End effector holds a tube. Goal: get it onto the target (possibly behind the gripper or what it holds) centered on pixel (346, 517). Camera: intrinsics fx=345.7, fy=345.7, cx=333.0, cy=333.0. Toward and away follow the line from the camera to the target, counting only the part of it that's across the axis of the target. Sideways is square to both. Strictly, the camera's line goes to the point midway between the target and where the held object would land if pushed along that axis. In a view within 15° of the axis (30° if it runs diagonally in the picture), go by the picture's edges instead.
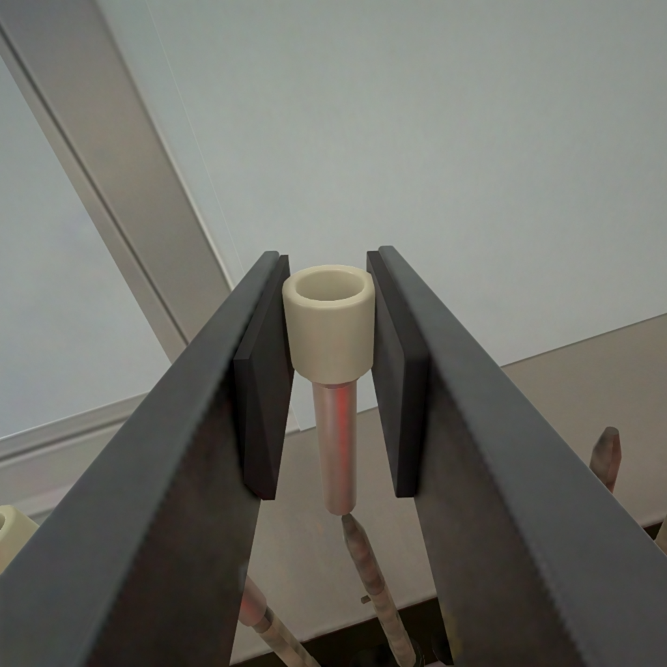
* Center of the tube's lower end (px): x=340, y=499
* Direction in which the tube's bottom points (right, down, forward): [0.04, 0.83, 0.56]
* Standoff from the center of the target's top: 0.006 m
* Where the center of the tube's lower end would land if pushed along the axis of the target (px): x=343, y=507
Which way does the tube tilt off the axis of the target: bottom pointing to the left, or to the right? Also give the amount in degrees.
Left, 11°
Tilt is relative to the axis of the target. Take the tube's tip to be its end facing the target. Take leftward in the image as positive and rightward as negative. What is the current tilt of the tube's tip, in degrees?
11°
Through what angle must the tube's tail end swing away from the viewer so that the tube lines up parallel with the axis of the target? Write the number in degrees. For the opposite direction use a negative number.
7
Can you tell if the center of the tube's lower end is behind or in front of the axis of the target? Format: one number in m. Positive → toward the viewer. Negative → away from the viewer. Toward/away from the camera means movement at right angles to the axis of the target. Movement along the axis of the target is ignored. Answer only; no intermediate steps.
-0.004
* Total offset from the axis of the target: 0.004 m
